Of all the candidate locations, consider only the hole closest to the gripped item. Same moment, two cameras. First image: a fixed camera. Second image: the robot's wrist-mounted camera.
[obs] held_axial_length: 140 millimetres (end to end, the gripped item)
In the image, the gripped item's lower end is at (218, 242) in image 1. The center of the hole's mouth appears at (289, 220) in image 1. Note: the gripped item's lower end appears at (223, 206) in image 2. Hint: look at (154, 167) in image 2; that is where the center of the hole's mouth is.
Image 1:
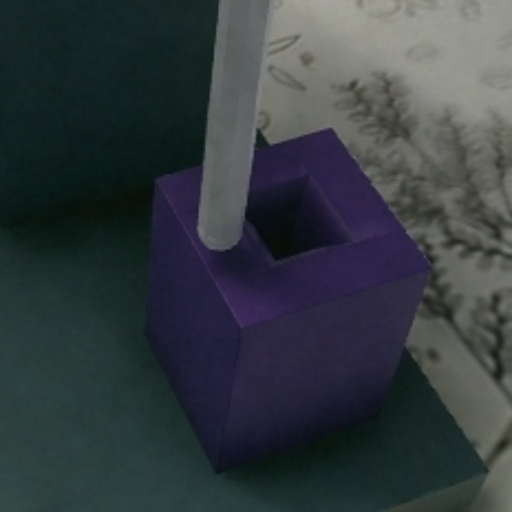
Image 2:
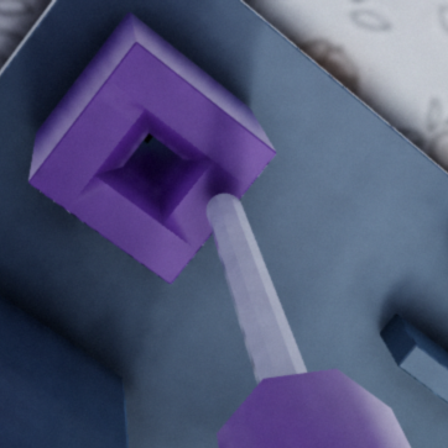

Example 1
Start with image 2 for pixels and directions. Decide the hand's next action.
Shift the gripped item 9.6 mm left and 5.7 mm toward the top of the picture. Then push it straight in.
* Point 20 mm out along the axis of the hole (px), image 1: (312, 106)
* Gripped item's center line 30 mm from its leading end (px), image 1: (240, 55)
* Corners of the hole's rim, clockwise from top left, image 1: (229, 201), (308, 178), (351, 240), (269, 265)
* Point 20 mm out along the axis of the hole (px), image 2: (161, 201)
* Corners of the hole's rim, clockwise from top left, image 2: (146, 113), (207, 161), (161, 219), (99, 174)
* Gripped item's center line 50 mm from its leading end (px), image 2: (262, 322)
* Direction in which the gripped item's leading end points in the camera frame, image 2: [-0.19, -0.39, 0.90]
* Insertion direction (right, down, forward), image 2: [-0.19, -0.38, 0.90]
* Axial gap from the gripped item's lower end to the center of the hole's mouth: 2.7 mm
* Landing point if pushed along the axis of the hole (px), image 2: (221, 202)
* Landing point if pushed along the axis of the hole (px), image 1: (216, 256)
